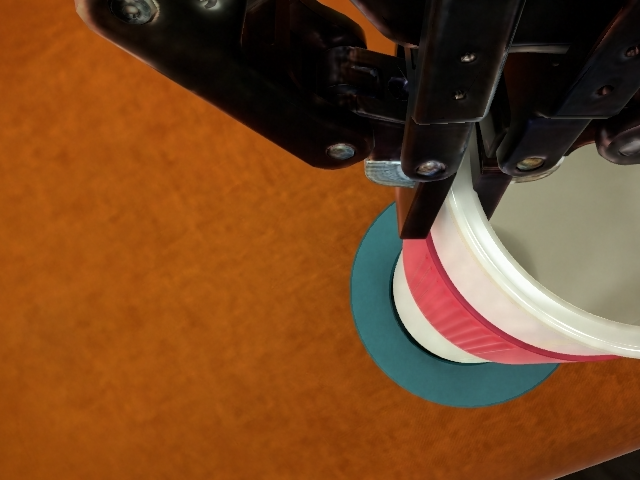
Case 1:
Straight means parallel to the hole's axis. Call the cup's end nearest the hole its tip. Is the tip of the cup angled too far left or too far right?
Too far left

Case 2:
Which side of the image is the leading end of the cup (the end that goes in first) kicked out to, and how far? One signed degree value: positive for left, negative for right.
10°

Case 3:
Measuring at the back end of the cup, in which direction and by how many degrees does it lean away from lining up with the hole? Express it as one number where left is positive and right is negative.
-10°

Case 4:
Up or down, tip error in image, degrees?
Down 8°

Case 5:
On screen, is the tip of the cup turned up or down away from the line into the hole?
down

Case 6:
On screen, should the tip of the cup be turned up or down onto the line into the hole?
up
